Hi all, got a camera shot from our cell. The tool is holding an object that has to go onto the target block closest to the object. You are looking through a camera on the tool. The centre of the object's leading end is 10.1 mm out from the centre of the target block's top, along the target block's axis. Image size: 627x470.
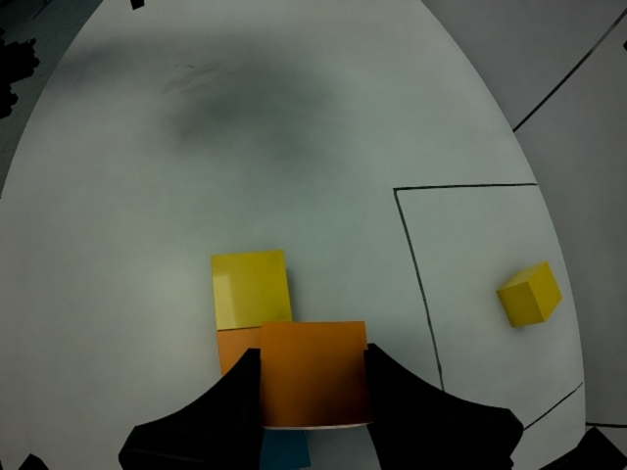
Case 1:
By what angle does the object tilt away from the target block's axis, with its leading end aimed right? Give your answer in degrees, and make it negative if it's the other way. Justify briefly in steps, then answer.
Leading end at (309, 389)
30 mm back along its center line: (313, 377)
If it were straight, that would be at (323, 401)
The difference has a component of 8.6 px left
At about 2.56 px/mm, that's 8.6 / 2.56 = 3.4 mm
Its rear end leans asin(3.4 / 30) = 7° that way, so its leading end points right
Answer: 7
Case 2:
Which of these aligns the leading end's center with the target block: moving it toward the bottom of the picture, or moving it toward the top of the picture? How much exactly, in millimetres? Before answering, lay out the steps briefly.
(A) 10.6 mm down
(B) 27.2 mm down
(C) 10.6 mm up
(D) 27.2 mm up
Leading end at (309, 389), target block at (259, 366)
Gap along the axis ≈ 10.1 mm
Pushed straight on, it lands at (306, 386)
Its miss has a component of 19.9 px toward the bottom of the picture
Scale that way ≈ 1.88 px/mm
Offset = 19.9 / 1.88 = 10.6 mm
Answer: C
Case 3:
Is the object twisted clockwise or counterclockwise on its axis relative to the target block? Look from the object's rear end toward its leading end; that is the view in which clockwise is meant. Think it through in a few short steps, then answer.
Across its leading end, its midline runs from (267, 389) to (350, 387)
Matched to the target block, that would run from (268, 395) to (349, 381)
So it's rolled about 9° clockwise
Answer: clockwise
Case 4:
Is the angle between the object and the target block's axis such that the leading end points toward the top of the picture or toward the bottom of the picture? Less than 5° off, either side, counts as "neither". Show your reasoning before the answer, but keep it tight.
Leading end at (309, 389)
30 mm back along its center line: (313, 377)
If it were straight, that would be at (323, 401)
The difference has a component of 23.8 px toward the top of the picture
At about 2.46 px/mm, that's 23.8 / 2.46 = 9.7 mm
Its rear end leans asin(9.7 / 30) = 19° that way, so its leading end points toward the bottom of the picture
Answer: down
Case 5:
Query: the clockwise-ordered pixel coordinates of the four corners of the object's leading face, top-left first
(268, 351), (347, 350), (353, 427), (267, 429)
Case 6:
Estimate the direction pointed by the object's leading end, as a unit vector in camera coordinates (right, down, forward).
[-0.07, 0.64, 0.77]
